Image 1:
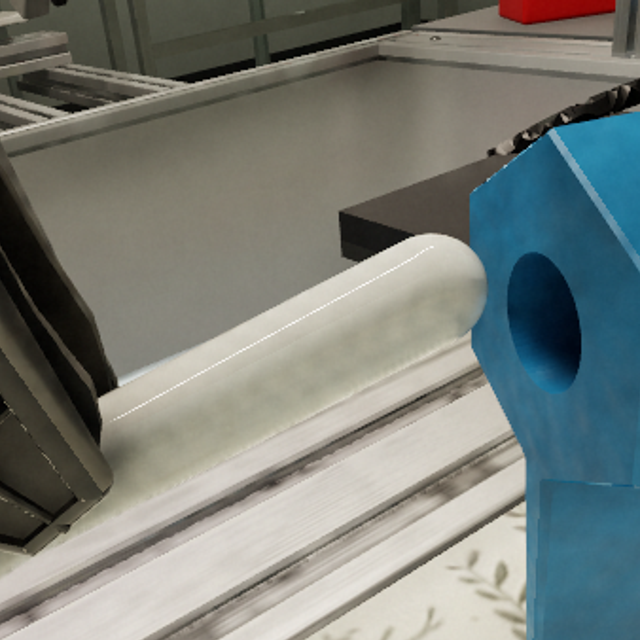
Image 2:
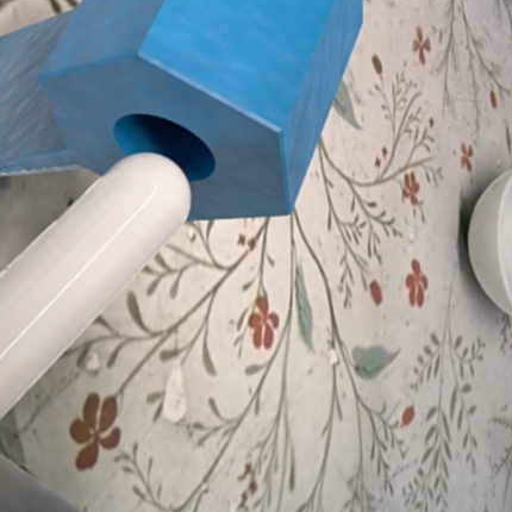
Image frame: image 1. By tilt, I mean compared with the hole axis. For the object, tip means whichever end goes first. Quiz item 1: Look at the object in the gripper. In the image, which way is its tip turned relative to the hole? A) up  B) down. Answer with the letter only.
A
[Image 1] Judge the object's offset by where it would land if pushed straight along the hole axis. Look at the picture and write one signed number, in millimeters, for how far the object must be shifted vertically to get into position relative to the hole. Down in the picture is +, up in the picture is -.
+8.4 mm
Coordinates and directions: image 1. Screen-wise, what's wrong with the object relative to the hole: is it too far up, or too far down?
It's too far up on the screen.
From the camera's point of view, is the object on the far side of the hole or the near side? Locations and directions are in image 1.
The near side
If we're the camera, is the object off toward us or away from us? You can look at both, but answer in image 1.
toward us
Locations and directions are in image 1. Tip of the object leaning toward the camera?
Yes
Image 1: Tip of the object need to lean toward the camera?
No
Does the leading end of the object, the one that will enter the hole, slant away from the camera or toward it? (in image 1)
toward
